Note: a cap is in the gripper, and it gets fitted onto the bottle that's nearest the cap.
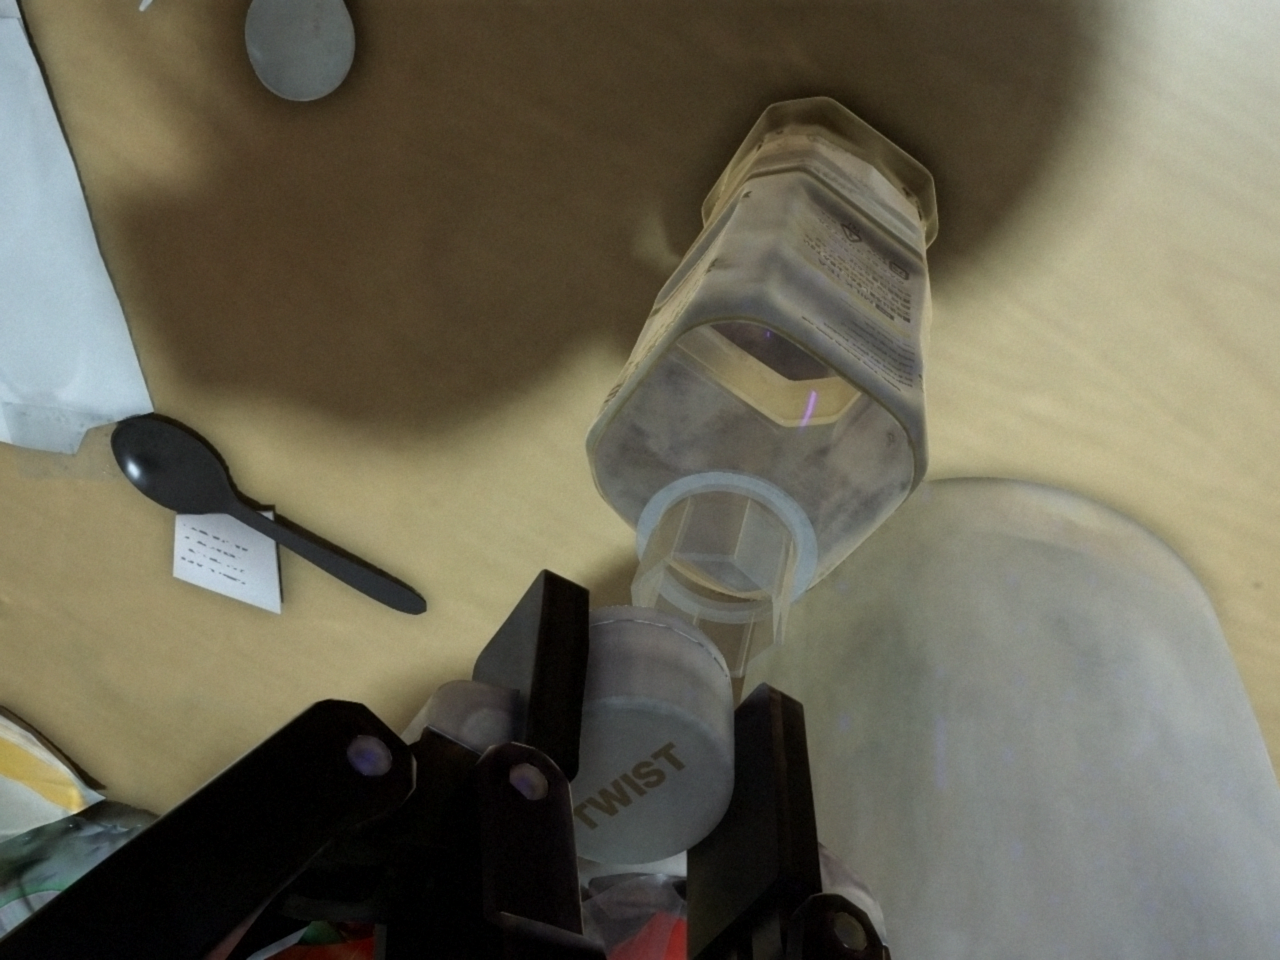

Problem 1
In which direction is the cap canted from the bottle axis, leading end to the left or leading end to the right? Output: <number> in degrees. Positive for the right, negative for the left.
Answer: -12
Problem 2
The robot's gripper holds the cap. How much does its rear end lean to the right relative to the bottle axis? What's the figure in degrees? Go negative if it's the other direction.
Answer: 12
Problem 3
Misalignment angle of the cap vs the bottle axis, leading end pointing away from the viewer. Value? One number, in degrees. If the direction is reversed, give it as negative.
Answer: 6
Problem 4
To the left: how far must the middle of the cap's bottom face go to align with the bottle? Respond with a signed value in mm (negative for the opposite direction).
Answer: -8.6
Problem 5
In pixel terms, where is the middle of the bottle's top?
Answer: (706, 616)
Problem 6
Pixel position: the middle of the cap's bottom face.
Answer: (625, 693)
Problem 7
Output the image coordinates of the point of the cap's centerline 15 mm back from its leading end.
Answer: (626, 758)
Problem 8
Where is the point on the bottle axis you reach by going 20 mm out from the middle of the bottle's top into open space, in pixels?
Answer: (684, 694)
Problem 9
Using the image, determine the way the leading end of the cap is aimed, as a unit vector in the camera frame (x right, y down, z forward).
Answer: [-0.02, -0.46, 0.89]
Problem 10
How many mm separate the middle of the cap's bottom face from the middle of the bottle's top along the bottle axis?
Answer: 22.6 mm
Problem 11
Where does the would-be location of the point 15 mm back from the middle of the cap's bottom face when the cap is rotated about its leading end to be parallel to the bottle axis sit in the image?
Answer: (602, 761)
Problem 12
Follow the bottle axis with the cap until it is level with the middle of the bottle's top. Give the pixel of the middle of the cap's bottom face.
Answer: (655, 606)
